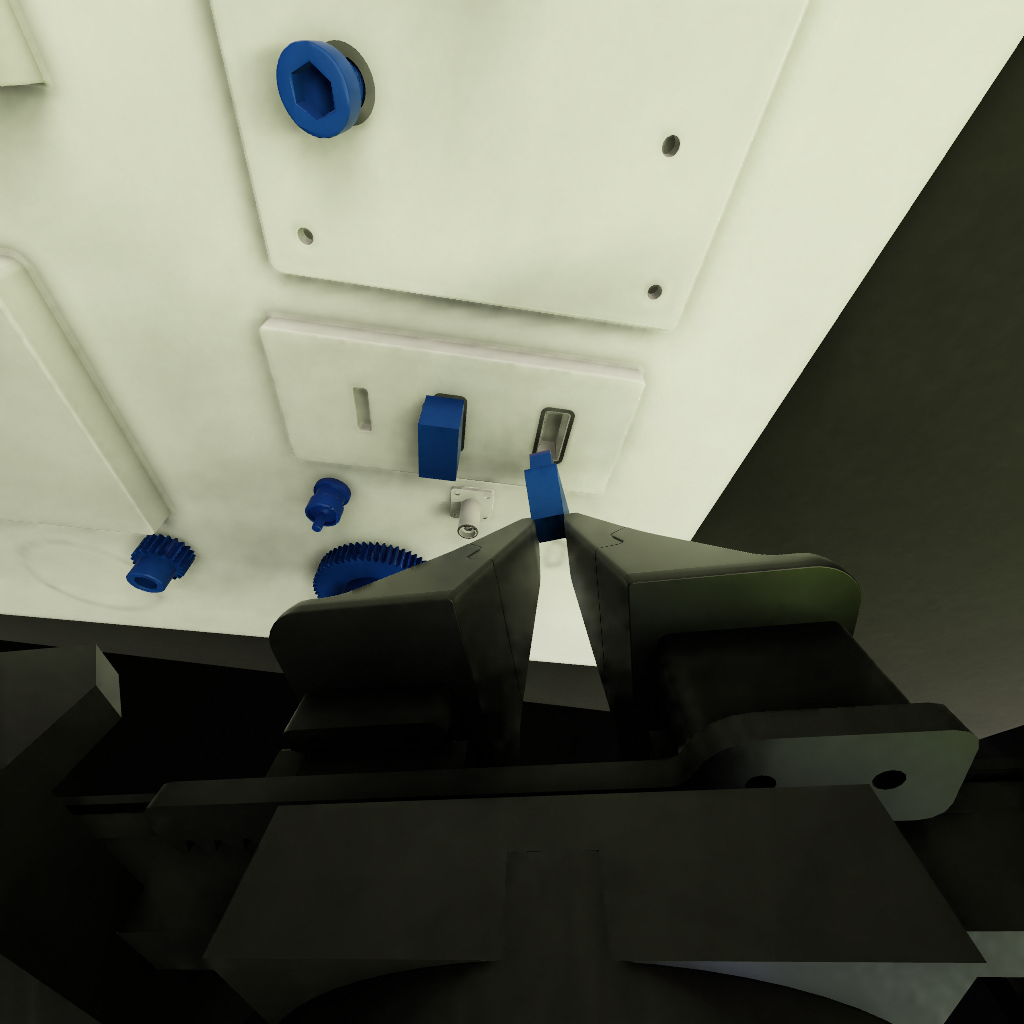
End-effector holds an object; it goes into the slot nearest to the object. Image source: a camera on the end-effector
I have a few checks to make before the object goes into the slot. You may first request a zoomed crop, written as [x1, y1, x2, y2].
[440, 390, 630, 580]
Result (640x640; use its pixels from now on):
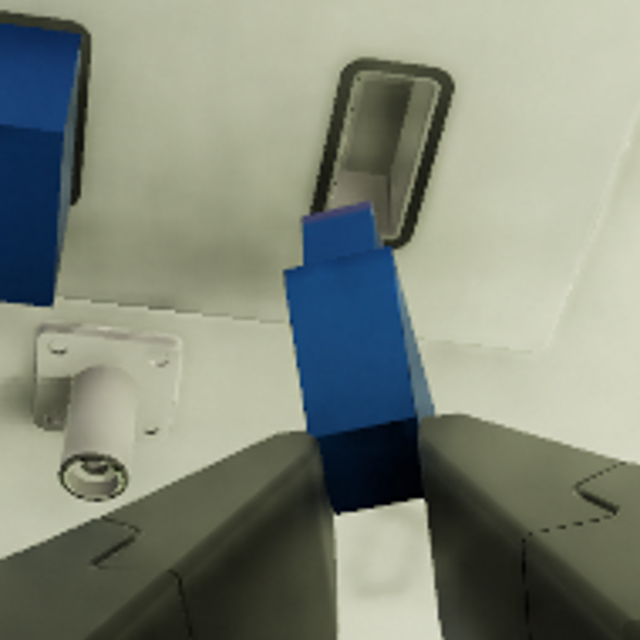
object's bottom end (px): (357, 283)
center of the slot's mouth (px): (378, 159)
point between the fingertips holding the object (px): (384, 460)
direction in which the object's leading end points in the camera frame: [0.00, -0.67, 0.74]
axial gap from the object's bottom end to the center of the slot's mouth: 14.3 mm
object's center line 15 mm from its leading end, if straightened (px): (362, 392)
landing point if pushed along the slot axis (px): (353, 192)
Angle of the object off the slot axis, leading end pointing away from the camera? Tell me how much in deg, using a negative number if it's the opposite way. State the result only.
4
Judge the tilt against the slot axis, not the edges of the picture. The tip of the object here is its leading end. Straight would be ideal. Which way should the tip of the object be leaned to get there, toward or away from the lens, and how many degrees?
Toward the lens, 4°
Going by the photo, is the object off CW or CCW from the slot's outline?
It's off 24° CCW.
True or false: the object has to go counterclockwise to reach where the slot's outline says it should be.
False.
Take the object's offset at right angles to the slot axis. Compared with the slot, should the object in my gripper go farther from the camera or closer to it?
It should go closer to the camera.
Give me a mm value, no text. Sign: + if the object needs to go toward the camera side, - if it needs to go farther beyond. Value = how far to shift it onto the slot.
4.0
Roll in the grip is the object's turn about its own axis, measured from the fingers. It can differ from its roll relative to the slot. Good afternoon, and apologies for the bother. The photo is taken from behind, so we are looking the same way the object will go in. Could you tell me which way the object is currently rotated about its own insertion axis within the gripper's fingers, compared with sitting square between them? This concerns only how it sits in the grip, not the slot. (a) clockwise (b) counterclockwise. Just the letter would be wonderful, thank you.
b
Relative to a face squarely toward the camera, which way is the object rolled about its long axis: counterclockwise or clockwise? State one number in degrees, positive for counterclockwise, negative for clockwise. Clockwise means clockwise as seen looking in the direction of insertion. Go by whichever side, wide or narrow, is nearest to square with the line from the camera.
9
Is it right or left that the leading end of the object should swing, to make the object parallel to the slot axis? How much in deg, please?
2 deg right
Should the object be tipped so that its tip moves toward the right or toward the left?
Its tip should move toward the right.
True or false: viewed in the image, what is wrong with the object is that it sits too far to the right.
False
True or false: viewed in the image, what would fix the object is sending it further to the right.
True
